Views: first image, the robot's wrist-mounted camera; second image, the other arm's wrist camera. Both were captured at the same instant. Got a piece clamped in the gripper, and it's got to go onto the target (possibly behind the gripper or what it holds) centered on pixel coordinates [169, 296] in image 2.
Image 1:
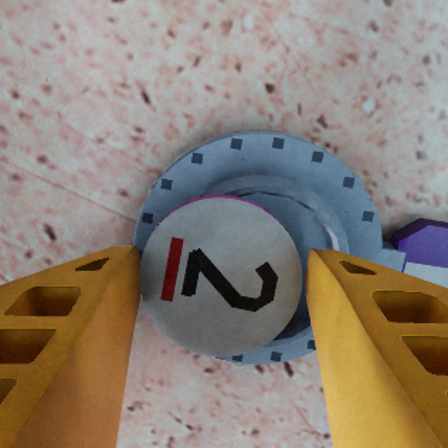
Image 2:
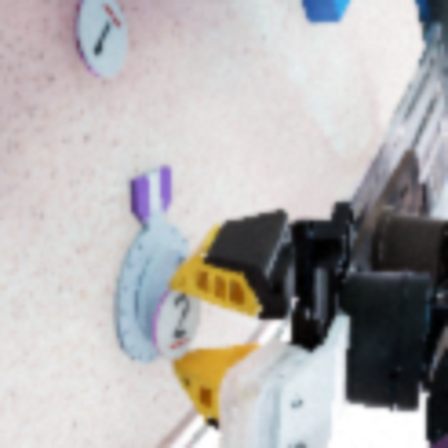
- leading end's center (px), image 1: (220, 272)
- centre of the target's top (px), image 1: (260, 269)
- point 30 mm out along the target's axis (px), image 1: (280, 357)
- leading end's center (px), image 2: (175, 319)
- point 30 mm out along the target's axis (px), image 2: (212, 306)
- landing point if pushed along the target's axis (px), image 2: (168, 317)
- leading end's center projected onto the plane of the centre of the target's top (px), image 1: (219, 261)
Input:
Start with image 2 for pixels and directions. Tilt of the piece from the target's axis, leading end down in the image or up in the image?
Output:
up
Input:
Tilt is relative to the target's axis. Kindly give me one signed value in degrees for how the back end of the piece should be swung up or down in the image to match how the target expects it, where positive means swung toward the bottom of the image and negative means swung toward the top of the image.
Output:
-3°
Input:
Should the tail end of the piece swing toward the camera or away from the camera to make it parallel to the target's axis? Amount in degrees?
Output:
away, 4°
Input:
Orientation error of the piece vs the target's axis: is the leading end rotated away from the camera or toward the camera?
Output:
away
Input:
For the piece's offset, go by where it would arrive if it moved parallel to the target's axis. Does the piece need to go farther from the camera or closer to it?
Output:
Closer to the camera, by 4 mm.
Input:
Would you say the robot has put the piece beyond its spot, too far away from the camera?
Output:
Yes
